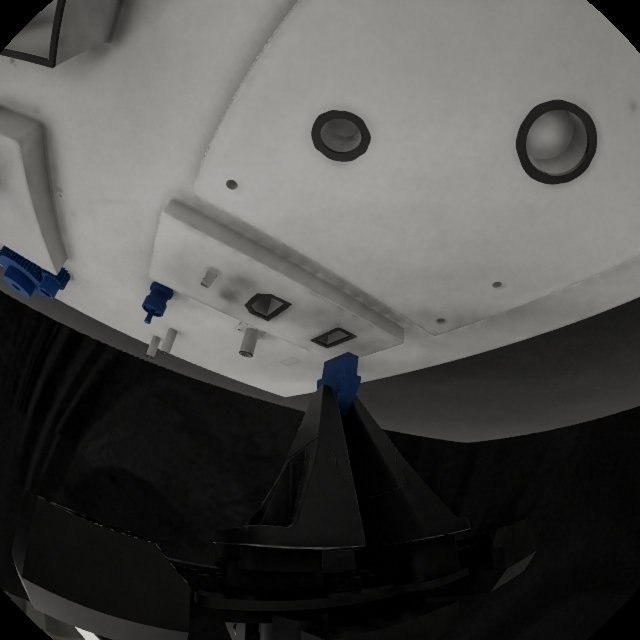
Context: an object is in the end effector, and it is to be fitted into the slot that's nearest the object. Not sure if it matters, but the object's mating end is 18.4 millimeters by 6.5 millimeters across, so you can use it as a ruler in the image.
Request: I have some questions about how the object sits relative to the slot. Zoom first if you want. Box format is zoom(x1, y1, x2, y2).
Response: zoom(300, 310, 400, 410)
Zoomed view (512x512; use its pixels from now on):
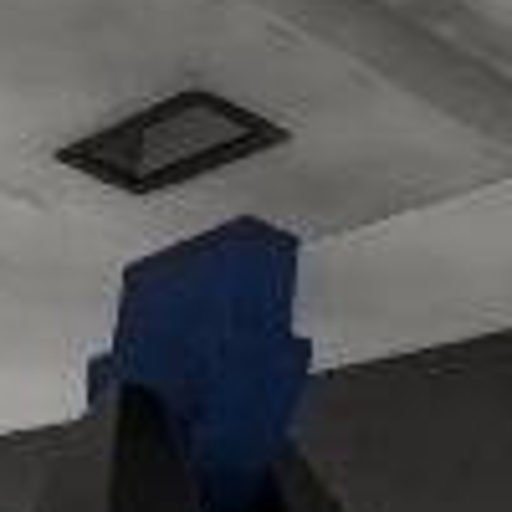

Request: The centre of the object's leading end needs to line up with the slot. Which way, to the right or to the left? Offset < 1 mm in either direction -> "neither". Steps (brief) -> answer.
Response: Leading end at (209, 252), slot at (166, 146)
Gap along the axis ≈ 10.0 mm
Pushed straight in, it lands at (223, 155)
Its miss has a component of 57.8 px to the right
Scale that way ≈ 10.48 px/mm
Offset = 57.8 / 10.48 = 5.5 mm
Final answer: left

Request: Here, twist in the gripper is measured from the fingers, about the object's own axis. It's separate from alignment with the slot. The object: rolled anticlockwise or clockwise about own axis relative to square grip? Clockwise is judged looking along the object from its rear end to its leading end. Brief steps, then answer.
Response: Across its leading end, its midline runs from (182, 240) to (236, 263)
Square in the fingers, that would run from (179, 241) to (238, 262)
So it's rolled about 7° clockwise
Final answer: clockwise

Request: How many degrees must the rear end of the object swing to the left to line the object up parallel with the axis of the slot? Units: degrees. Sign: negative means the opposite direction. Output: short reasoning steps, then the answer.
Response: Leading end at (209, 252)
10 mm back along its center line: (196, 353)
If it were straight, that would be at (193, 354)
The difference has a component of 2.3 px to the right
At about 11.12 px/mm, that's 2.3 / 11.12 = 0.2 mm
Its rear end leans asin(0.2 / 10) = 1° that way, so its leading end points to the left
Final answer: +1

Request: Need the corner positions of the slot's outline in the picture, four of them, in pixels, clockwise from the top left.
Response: (76, 157), (200, 103), (263, 134), (136, 184)

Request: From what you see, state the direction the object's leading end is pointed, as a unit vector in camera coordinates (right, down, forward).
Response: [0.15, -0.85, 0.51]
